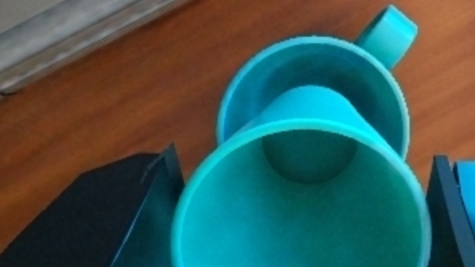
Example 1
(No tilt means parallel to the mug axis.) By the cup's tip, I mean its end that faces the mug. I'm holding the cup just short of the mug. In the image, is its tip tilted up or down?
Up
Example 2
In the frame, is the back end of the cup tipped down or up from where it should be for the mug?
down
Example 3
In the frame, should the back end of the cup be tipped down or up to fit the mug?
up
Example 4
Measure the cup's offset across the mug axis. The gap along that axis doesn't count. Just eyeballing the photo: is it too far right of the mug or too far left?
It's too far left.
